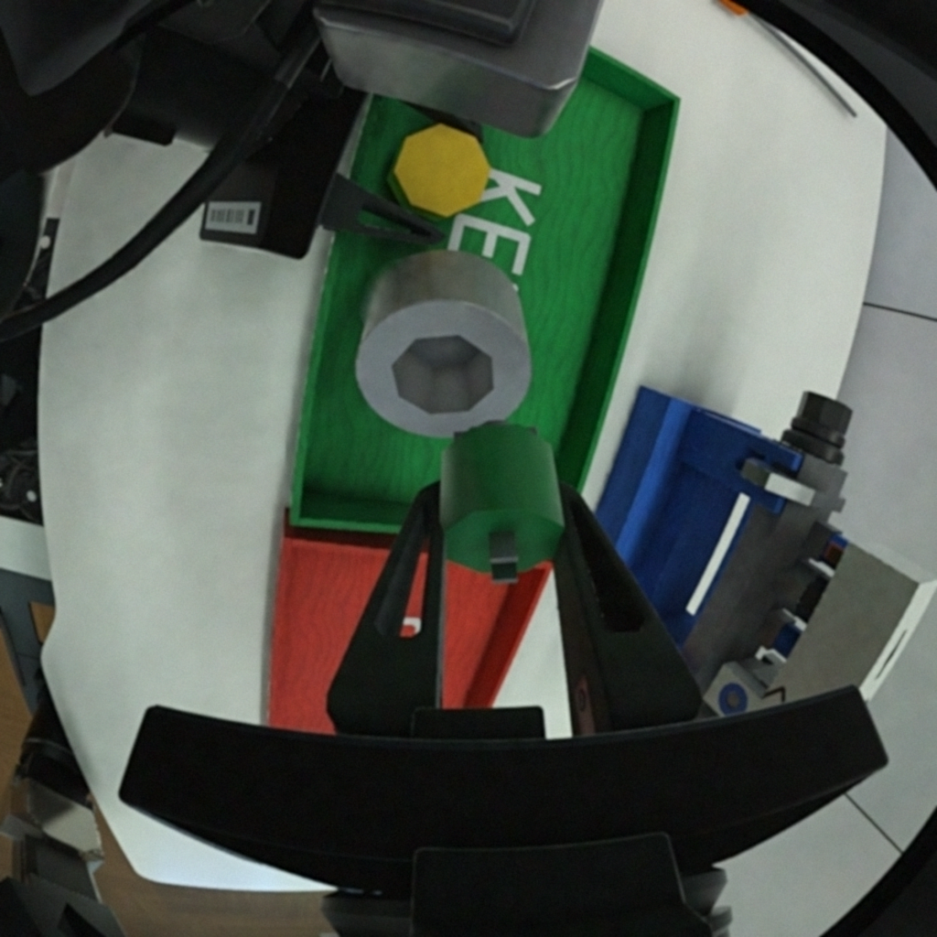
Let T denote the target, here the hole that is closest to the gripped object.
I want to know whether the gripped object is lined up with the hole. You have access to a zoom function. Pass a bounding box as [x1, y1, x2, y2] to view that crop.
[240, 260, 630, 650]
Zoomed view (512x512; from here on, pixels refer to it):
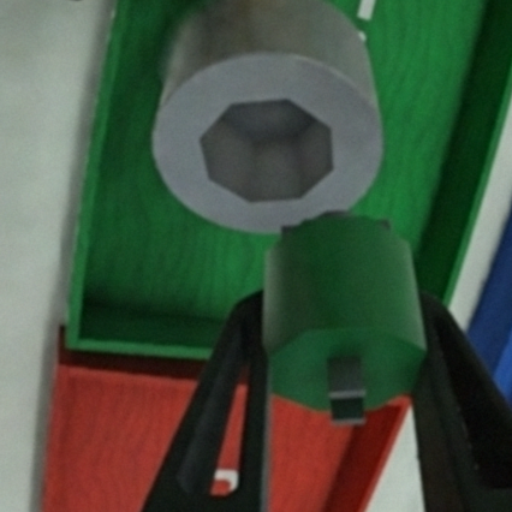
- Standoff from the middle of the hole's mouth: 22 mm
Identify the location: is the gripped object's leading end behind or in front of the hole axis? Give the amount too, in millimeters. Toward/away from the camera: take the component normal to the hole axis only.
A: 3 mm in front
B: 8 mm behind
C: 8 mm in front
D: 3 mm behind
D
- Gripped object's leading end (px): x=335, y=231
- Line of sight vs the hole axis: 39°
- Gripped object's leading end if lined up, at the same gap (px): x=264, y=221
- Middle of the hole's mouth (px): x=267, y=154
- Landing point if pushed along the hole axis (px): x=331, y=163
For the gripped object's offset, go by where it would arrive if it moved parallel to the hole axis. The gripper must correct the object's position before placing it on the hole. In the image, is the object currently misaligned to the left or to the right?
To the right
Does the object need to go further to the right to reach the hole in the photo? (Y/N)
N
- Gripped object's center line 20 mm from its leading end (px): x=341, y=305
